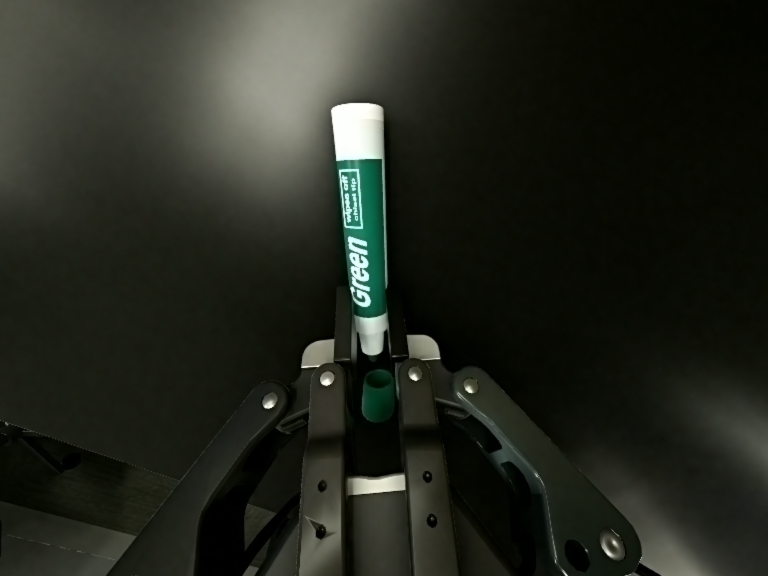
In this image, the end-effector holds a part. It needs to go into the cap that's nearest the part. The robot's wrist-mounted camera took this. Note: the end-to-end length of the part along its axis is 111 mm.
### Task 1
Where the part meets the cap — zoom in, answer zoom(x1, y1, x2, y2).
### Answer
zoom(320, 270, 440, 390)
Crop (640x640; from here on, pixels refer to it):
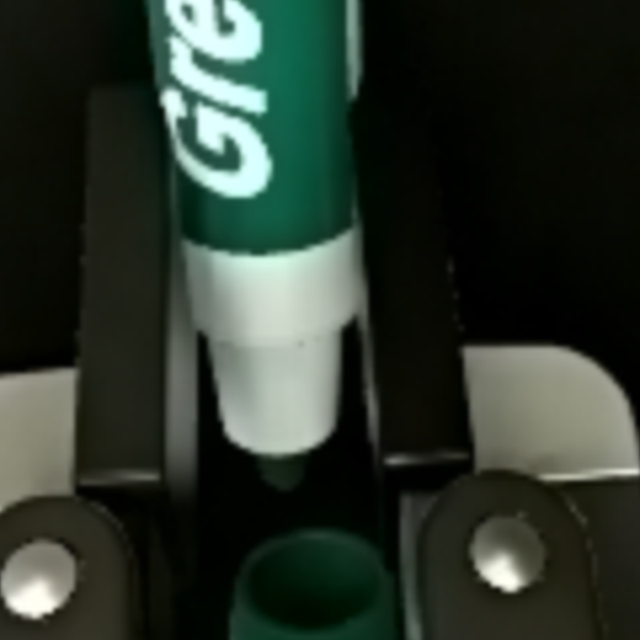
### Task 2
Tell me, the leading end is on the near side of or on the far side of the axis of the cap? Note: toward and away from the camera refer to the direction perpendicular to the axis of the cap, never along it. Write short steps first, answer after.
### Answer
Leading end at (284, 480), cap at (315, 579)
Gap along the axis ≈ 10.9 mm
Pushed straight in, it lands at (288, 567)
Its miss has a component of 14.1 px to the far side
Scale that way ≈ 7.02 px/mm
Offset = 14.1 / 7.02 = 2.0 mm
Answer: Far side
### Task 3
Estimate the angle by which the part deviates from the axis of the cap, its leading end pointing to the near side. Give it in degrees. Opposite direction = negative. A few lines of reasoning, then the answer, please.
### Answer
If it were straight, the part would be seen about 51° from end-on
It's seen about 51° from end-on
Its tail end leans 51 - 51 = 0°
Answer: 0
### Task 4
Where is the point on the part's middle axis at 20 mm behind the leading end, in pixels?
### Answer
(273, 307)
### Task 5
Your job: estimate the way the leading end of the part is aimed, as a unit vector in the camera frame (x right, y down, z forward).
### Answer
[0.04, 0.91, 0.40]
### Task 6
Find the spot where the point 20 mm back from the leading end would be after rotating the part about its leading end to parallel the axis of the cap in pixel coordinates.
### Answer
(277, 306)
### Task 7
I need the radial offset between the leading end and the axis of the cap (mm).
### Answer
3.3
